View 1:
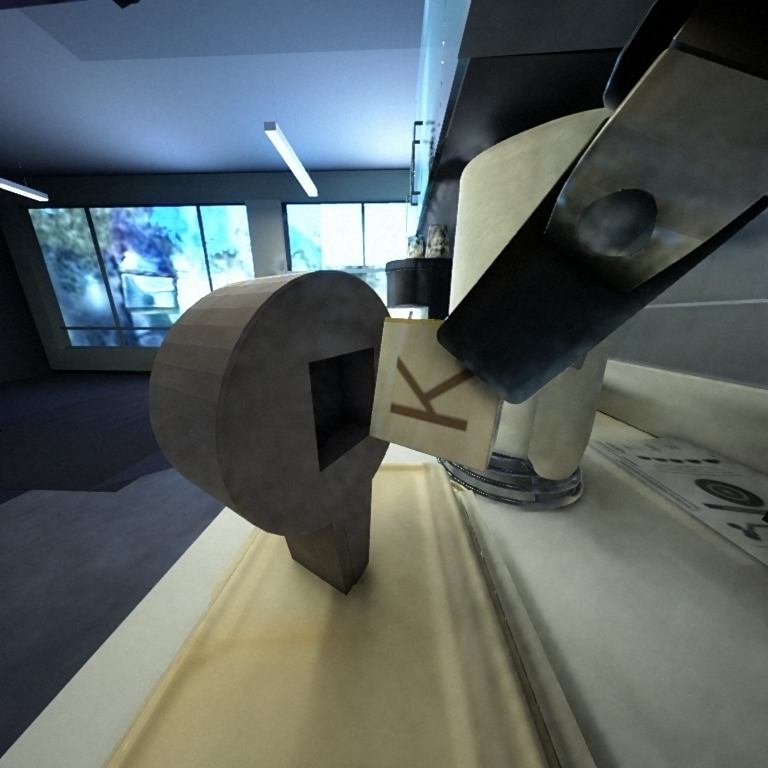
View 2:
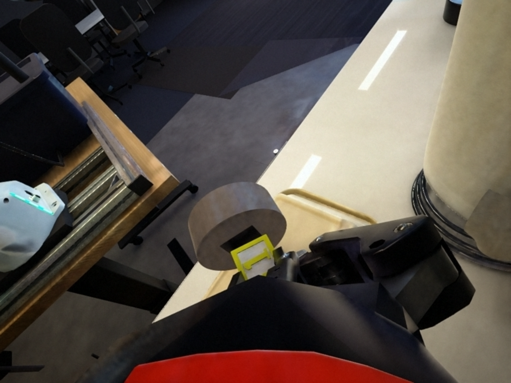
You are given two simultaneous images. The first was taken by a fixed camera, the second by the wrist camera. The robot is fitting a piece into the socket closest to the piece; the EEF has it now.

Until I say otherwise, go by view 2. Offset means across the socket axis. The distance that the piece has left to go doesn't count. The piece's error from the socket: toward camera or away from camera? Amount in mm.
Toward camera, 11 mm.

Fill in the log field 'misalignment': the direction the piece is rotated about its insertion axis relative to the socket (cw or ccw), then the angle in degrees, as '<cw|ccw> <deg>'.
cw 13

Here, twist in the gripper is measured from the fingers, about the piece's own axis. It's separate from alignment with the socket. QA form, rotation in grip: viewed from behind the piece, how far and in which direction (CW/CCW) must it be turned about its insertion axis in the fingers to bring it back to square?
10° CCW

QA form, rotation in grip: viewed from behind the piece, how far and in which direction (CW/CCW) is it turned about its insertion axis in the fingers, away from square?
10° CW

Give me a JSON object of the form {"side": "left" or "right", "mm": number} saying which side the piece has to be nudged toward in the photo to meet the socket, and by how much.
{"side": "left", "mm": 3}

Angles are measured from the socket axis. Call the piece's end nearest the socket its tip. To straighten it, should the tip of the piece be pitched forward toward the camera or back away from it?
The tip should be pitched back away from the camera.

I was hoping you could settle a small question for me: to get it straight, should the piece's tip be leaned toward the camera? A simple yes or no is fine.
No

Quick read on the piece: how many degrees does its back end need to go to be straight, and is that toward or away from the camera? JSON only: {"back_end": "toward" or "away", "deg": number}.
{"back_end": "toward", "deg": 2}
